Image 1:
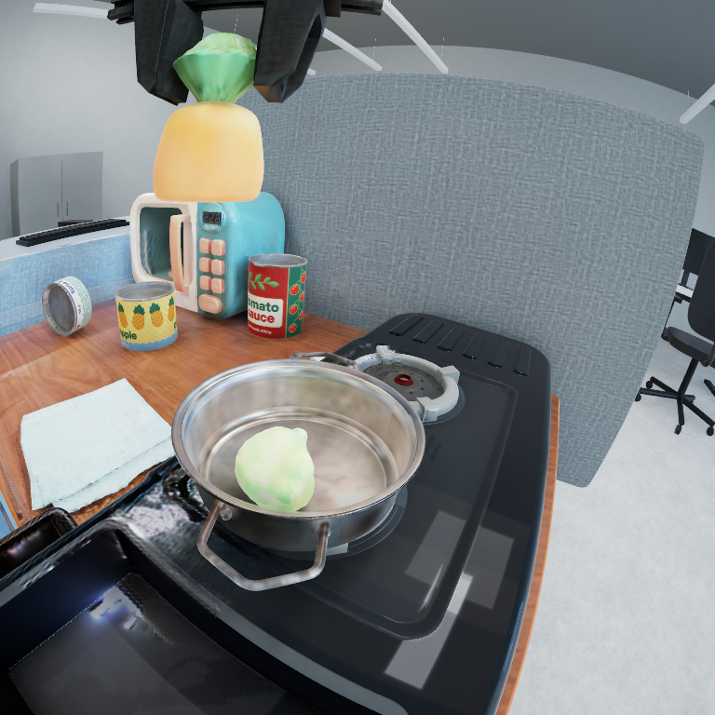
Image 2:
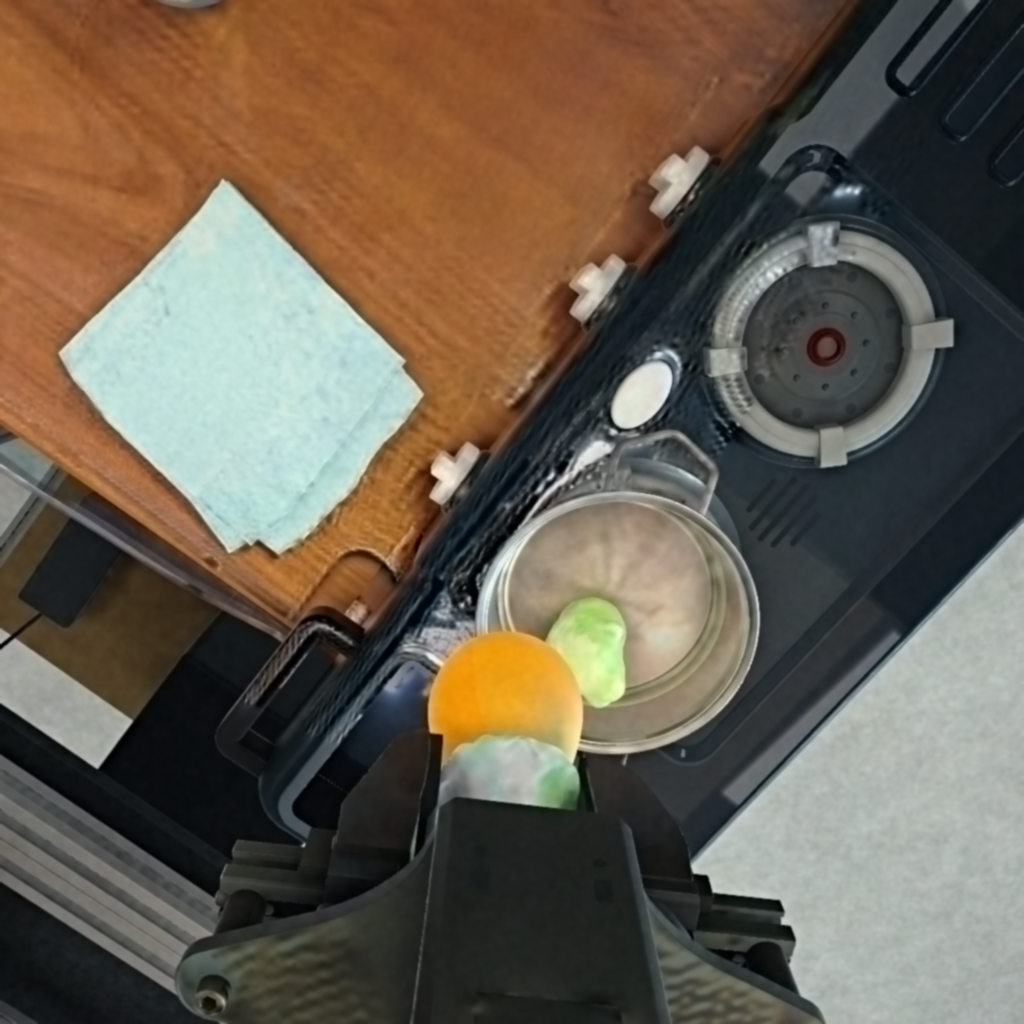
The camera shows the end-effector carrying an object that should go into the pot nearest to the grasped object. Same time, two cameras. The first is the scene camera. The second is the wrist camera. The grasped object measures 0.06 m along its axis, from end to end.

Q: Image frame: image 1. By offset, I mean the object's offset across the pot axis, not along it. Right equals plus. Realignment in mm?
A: 36.0 mm
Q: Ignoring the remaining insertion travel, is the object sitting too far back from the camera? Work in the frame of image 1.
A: Yes.
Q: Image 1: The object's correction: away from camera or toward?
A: Toward the camera.
